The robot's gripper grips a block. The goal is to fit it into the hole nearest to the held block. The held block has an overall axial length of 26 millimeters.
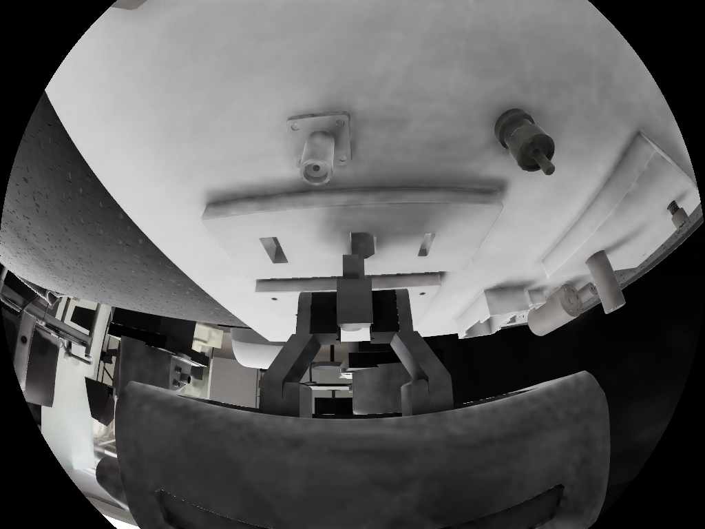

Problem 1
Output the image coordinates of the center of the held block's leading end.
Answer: (353, 262)

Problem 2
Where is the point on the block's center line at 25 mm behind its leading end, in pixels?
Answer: (354, 323)

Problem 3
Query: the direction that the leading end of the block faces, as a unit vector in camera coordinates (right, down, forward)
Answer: [-0.02, -0.94, 0.33]

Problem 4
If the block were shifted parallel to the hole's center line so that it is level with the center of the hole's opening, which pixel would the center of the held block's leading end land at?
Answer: (352, 251)

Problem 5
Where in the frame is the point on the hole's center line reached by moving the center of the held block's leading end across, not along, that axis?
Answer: (363, 257)

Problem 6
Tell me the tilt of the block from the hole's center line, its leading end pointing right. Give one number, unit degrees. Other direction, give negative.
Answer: 0.8

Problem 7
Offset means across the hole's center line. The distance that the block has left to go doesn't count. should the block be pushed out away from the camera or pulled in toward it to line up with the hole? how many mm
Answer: pulled in toward the camera, 3.0 mm

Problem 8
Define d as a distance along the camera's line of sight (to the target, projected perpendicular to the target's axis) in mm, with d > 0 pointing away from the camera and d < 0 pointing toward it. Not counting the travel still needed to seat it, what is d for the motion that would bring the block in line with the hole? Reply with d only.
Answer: -3.0

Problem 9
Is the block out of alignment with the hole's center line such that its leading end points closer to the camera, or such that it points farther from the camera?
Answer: Closer
